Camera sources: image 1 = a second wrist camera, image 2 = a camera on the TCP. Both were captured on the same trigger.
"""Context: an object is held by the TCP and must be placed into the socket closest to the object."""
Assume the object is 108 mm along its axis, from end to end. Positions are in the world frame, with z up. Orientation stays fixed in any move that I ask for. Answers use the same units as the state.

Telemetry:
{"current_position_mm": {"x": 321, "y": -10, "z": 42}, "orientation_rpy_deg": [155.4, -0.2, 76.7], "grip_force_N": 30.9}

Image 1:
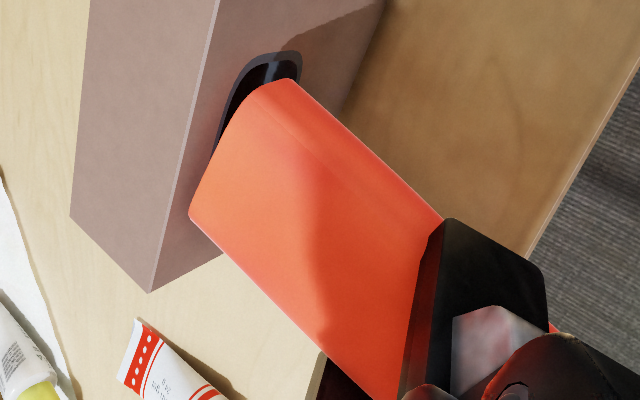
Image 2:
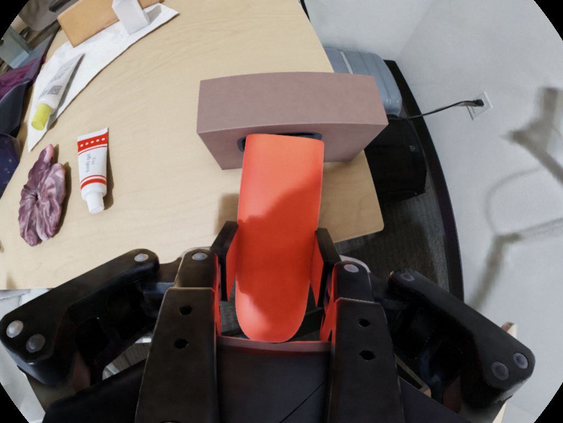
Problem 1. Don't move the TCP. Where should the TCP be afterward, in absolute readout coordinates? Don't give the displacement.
{"x": 321, "y": -10, "z": 42}
